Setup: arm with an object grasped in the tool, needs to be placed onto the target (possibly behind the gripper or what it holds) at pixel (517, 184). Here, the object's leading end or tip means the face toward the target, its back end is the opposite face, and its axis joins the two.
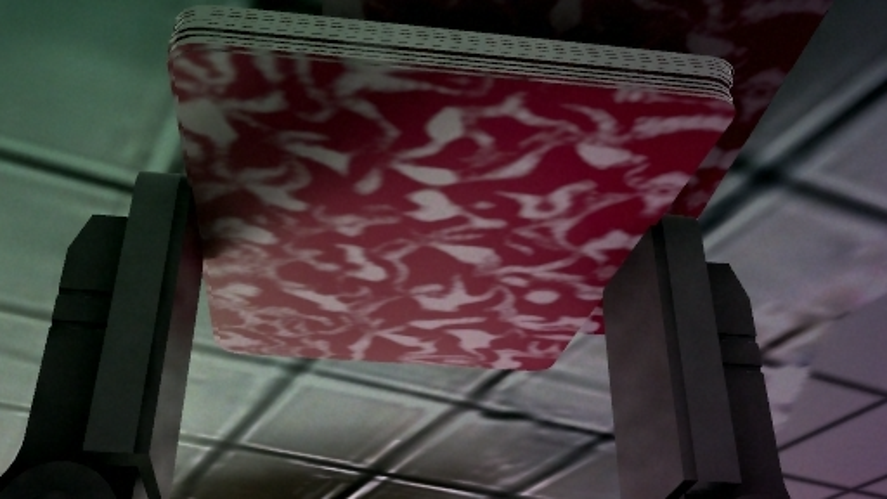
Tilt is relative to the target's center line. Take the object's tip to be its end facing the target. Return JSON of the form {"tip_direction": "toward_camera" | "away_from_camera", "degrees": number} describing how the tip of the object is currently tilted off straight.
{"tip_direction": "toward_camera", "degrees": 6.6}
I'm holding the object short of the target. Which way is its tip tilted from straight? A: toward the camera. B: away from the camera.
A
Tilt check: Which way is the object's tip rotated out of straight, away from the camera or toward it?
The tip is rotated 6.6° toward the camera.
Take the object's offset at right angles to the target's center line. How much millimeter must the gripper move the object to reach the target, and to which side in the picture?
14.5 mm to the right
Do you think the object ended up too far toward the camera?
Yes
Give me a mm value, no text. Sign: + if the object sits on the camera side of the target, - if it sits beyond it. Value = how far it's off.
1.7
